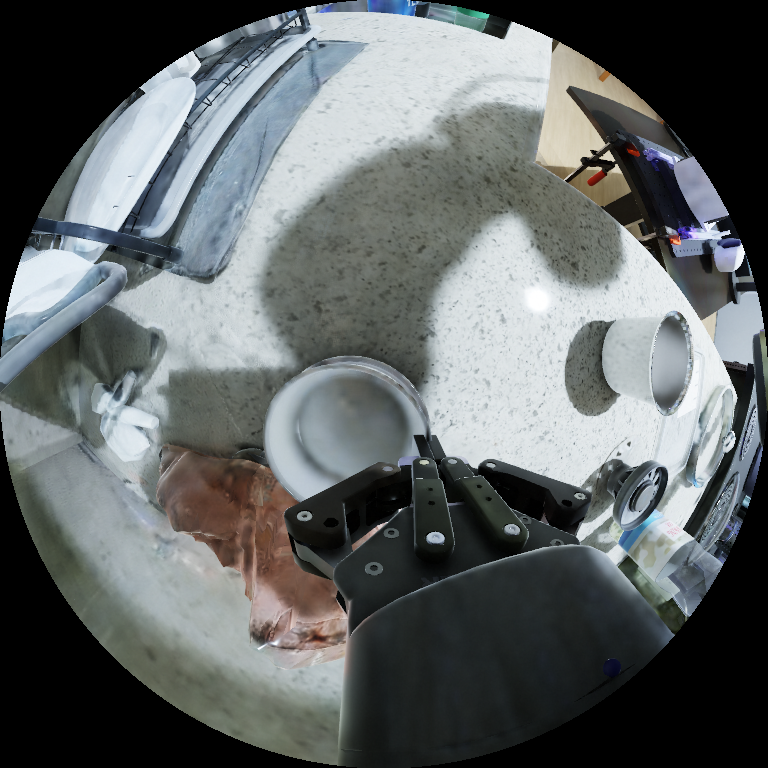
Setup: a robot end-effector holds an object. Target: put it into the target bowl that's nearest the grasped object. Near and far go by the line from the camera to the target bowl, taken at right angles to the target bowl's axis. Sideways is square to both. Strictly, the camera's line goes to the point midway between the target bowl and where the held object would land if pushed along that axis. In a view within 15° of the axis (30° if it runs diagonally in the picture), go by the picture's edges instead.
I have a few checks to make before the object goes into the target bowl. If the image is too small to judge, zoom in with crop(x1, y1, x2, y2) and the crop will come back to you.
crop(240, 260, 500, 520)
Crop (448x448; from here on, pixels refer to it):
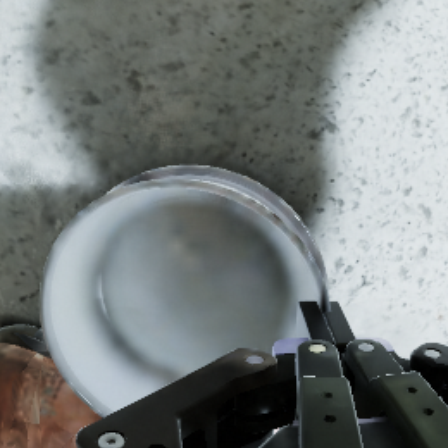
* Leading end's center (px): (194, 290)
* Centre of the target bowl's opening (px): (191, 304)
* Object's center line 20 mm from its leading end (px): (187, 308)
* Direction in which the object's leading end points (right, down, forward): [0.03, -0.20, 0.98]
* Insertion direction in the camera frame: [0.02, -0.18, 0.98]
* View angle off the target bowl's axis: 23°
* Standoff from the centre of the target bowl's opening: 13 mm
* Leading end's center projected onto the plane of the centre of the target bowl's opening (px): (197, 281)
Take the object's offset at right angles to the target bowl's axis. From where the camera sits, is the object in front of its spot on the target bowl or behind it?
in front
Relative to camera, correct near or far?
Far
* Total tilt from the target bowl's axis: 2°
